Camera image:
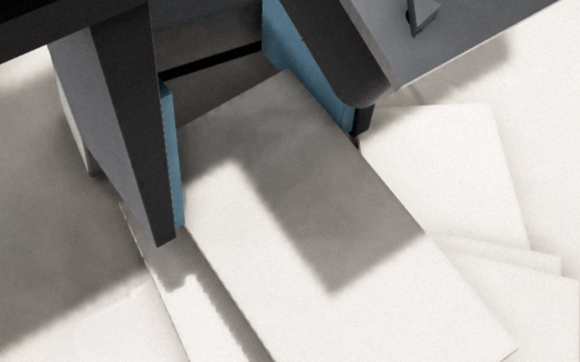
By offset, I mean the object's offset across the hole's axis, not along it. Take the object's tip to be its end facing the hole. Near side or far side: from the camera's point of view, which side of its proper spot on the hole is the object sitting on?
Near side
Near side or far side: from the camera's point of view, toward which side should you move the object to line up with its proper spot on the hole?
Far side
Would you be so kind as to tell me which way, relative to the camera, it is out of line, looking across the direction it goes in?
Toward the camera
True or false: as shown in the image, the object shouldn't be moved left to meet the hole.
True
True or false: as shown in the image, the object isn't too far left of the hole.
False
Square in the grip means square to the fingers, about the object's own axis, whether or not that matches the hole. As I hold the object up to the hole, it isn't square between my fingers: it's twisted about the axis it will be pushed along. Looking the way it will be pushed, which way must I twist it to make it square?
Clockwise
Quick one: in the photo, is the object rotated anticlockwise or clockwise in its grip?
It's rotated anticlockwise in its grip.
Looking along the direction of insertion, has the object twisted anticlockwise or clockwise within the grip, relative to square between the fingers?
anticlockwise
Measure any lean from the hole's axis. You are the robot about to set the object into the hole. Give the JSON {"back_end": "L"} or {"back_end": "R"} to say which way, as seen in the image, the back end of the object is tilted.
{"back_end": "R"}
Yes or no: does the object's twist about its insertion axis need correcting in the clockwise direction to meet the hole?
Yes
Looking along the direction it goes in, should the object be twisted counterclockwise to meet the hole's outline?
No.
